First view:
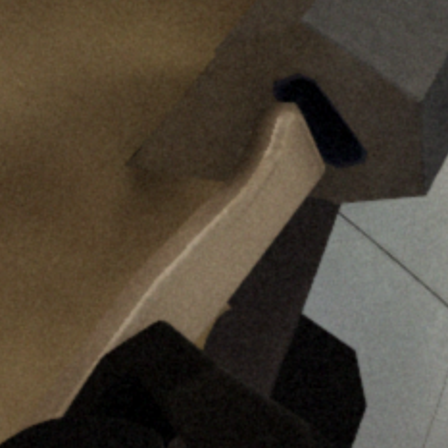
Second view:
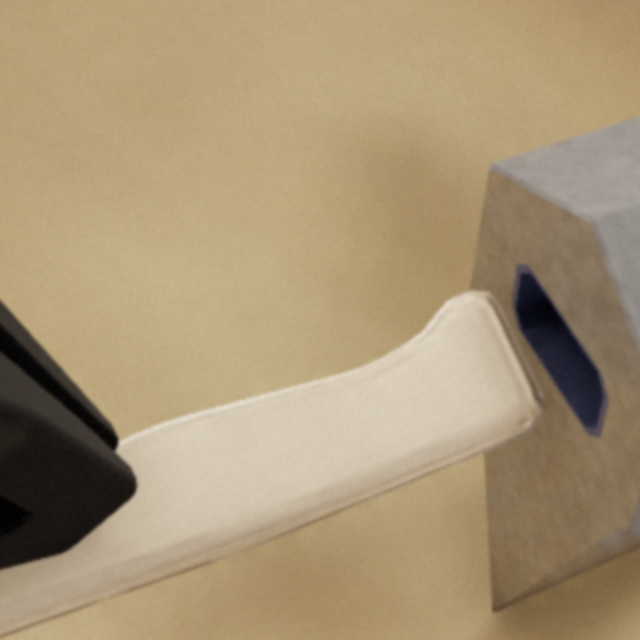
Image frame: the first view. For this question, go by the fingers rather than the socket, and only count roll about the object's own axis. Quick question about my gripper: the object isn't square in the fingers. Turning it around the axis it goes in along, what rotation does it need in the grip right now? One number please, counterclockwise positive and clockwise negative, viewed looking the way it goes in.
15°

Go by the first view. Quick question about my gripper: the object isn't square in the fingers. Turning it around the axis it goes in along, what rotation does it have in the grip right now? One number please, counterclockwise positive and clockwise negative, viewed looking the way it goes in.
-15°

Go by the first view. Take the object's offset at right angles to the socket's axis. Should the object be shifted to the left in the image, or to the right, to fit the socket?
It should be shifted to the right.

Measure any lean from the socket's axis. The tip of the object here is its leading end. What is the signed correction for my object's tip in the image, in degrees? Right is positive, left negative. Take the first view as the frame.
-4°

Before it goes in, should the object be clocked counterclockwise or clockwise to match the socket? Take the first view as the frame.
counterclockwise

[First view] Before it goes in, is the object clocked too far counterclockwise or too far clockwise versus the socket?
clockwise

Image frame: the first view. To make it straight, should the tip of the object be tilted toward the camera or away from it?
The tip should be tilted 2° away from the camera.
